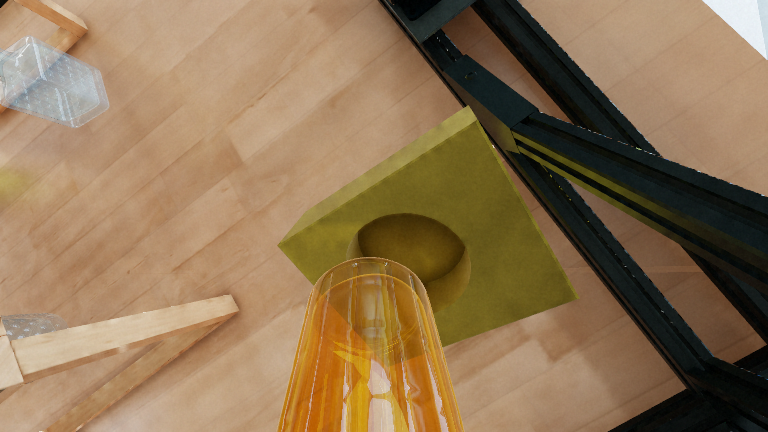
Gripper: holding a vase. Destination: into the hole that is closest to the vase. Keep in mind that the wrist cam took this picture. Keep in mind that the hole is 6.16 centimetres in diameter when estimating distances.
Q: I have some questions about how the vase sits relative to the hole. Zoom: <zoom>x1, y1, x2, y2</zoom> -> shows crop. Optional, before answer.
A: <zoom>190, 62, 560, 432</zoom>
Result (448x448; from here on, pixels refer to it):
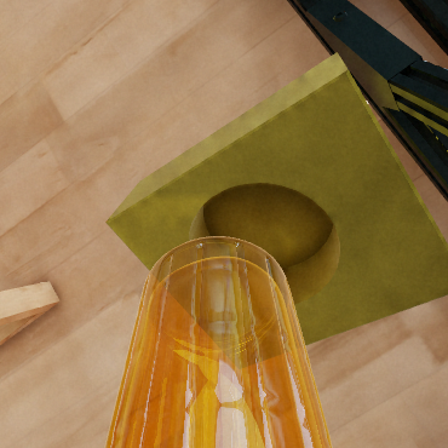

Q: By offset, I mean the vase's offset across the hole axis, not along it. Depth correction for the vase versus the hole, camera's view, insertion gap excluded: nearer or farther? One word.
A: nearer

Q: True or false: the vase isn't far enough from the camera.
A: False

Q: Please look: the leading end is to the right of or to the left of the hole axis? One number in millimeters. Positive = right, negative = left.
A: -15

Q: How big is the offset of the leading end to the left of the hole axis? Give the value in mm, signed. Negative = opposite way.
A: 15

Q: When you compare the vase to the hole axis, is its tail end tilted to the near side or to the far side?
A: near side

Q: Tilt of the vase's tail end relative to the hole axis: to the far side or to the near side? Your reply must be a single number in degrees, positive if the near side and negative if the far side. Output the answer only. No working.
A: 2.6

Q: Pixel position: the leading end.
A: [216, 292]

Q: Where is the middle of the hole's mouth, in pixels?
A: [262, 250]

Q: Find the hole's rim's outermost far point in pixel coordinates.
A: [249, 305]

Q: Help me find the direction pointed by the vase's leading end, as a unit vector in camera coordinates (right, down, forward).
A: [-0.06, -0.44, 0.90]

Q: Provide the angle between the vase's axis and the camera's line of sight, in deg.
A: 41.4°

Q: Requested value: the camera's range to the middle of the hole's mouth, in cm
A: 16.0 cm

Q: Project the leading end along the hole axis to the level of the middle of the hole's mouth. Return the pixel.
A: [219, 282]
